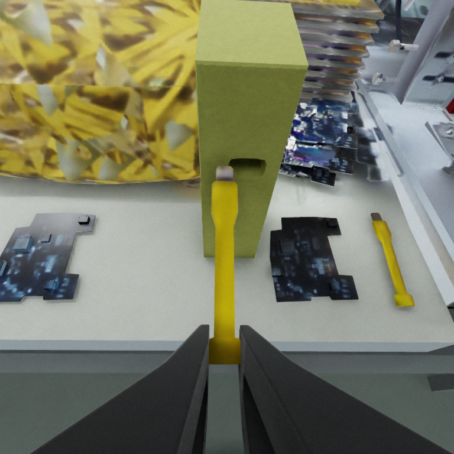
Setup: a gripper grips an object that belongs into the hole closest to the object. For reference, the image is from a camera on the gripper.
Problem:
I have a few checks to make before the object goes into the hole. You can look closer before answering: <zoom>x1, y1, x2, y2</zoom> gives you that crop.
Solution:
<zoom>150, 90, 300, 240</zoom>
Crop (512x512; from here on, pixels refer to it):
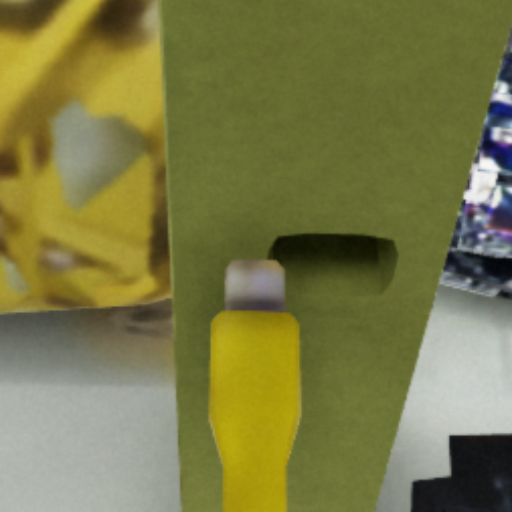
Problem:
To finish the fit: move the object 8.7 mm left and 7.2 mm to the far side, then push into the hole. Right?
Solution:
Not yet. That move goes the wrong way. Tilt the object's back end 12 degrees to the near side, pivoting on its leading end. Move the object 8.7 mm right and 7.2 mm to the far side. Then slide it straight in.
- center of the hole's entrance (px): (331, 266)
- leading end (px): (255, 263)
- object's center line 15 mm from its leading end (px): (254, 387)
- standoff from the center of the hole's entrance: 6.2 mm
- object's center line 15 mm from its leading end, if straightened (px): (255, 370)
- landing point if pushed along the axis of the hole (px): (255, 223)
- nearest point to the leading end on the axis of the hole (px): (333, 305)
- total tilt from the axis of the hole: 12 degrees
